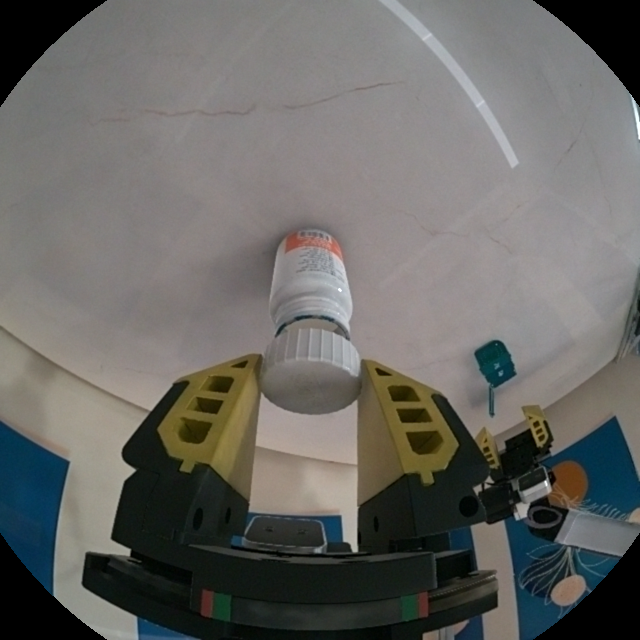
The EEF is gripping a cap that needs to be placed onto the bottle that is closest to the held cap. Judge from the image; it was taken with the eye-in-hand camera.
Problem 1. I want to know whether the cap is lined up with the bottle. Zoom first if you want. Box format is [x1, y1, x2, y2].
[240, 300, 400, 460]
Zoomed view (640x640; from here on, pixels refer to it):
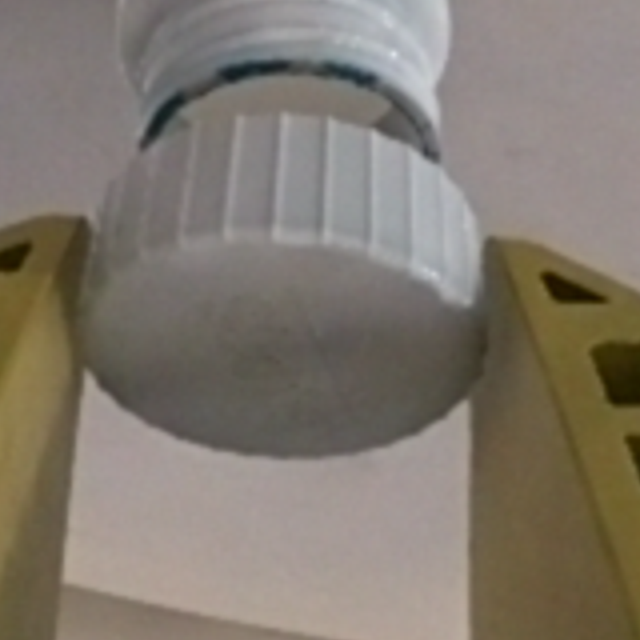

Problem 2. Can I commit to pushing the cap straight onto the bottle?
Not yet. Swing the cap's rear end 5 degrees right and 4 degrees farther from the camera, pivoting on its leading end. Then guide it straight on.

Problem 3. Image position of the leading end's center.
[286, 251]

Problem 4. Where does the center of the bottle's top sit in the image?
[288, 170]

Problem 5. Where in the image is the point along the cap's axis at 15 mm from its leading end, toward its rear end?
[279, 365]

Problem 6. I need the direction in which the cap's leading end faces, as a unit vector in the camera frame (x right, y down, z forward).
[0.03, -0.66, 0.75]

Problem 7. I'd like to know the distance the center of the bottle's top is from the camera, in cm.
12.3 cm

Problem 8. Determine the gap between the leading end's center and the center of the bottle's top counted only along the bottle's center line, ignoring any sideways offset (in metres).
0.0117 m
